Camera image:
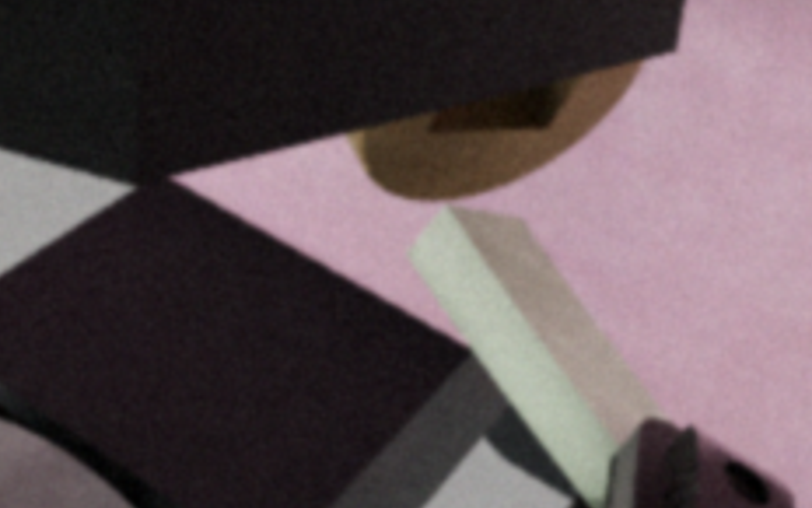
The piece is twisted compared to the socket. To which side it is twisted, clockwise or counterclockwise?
Clockwise

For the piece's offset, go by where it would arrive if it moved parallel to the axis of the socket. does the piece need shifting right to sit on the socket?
yes

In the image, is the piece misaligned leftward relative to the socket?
Yes

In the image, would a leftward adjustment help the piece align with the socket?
No

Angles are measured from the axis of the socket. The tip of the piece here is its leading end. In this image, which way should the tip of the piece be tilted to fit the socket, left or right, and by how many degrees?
Right, 7 degrees
